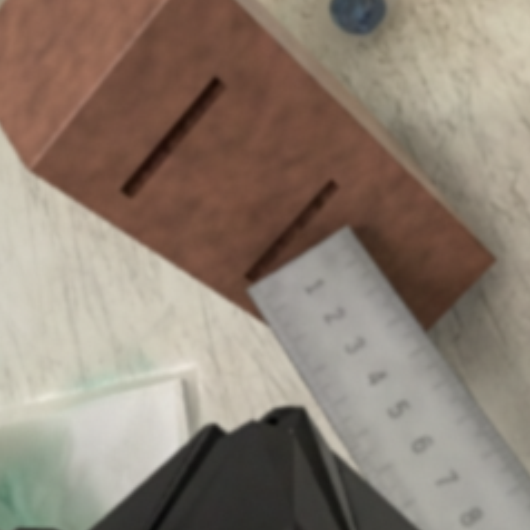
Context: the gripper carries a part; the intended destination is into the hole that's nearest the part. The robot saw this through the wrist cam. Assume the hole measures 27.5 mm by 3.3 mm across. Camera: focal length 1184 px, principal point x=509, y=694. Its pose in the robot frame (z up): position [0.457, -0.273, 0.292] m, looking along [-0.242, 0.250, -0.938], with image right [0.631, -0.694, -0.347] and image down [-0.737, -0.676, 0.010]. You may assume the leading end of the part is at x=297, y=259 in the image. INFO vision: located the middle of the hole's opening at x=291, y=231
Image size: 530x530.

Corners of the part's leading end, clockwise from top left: x=246, y=289, x=347, y=225, x=348, y=228, x=248, y=292
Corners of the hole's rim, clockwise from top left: x=331, y=178, x=340, y=186, x=253, y=283, x=243, y=276
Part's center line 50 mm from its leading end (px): x=400, y=410
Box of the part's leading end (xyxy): [246, 225, 348, 292]
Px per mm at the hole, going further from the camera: 3.7
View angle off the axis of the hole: 44°

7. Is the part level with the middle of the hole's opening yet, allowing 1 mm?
No
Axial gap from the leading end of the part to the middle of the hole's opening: 6.8 mm
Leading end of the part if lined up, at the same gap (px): x=305, y=251
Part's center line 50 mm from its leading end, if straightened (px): x=413, y=418
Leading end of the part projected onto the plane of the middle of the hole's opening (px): x=283, y=239

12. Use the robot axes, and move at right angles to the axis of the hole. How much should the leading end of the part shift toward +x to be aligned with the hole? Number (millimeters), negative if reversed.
+2.3

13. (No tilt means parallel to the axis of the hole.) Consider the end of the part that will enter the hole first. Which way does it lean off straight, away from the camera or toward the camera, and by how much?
Away from the camera, 5°

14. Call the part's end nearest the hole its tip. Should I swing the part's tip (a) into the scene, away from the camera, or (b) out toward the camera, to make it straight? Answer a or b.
b

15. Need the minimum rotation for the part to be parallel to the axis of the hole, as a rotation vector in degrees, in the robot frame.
[5, -1, 0]

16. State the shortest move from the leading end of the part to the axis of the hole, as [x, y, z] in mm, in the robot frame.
[2.3, -0.4, -0.3]

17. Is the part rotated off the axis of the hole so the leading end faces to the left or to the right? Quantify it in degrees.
Right, 1°

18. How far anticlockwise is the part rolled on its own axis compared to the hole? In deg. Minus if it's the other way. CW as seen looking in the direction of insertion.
-18

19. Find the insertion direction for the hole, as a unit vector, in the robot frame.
[0.14, 0.97, -0.20]
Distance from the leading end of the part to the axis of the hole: 2.3 mm
